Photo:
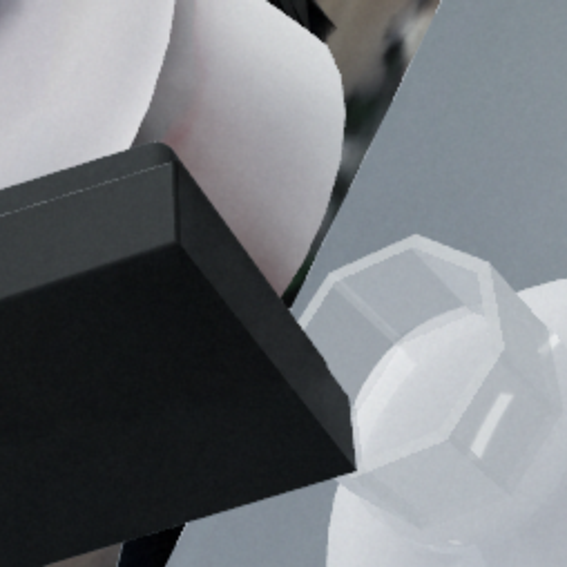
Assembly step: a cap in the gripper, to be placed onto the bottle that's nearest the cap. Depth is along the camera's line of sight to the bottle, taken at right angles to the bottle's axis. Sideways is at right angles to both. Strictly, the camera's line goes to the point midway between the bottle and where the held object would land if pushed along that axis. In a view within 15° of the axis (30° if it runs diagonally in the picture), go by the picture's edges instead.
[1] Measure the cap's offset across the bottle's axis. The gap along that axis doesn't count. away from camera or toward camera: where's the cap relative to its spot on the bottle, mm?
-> toward camera, 2 mm
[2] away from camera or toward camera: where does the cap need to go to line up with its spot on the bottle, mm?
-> away from camera, 2 mm
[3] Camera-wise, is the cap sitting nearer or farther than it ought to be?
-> nearer
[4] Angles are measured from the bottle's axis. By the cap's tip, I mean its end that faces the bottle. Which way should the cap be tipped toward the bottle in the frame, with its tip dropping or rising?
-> dropping
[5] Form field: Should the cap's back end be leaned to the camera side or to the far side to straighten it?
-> The back end should be leaned 8° to the camera side.
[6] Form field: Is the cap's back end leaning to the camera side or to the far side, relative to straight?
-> The back end leans 8° to the far side.
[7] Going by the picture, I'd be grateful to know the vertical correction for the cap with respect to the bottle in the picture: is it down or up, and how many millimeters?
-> Up, 1 mm
